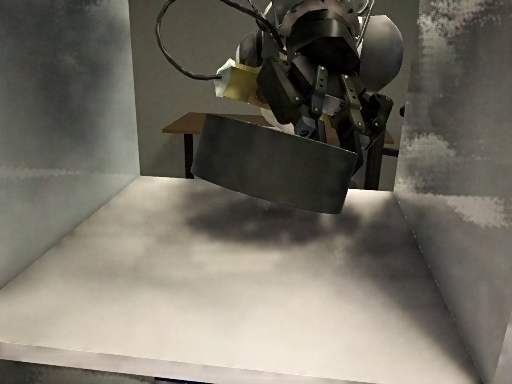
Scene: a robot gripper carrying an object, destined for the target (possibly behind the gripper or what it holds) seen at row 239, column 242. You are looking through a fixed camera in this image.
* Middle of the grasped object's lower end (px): (265, 191)
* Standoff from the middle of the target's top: 36.7 mm
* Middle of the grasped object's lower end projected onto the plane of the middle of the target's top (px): (264, 231)
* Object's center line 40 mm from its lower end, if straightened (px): (267, 144)
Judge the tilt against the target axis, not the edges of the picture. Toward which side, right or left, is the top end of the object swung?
right
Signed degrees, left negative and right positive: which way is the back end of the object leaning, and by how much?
+14°
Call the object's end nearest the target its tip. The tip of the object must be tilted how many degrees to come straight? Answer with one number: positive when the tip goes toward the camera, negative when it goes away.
-14°
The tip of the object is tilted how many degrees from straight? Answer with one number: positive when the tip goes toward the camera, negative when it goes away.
+14°
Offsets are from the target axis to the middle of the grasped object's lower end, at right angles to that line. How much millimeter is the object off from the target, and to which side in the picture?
18.5 mm to the right
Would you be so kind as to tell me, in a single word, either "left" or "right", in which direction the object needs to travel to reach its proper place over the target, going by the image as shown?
left
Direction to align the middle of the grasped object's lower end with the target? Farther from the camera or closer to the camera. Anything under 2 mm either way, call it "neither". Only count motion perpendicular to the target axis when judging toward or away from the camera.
Closer
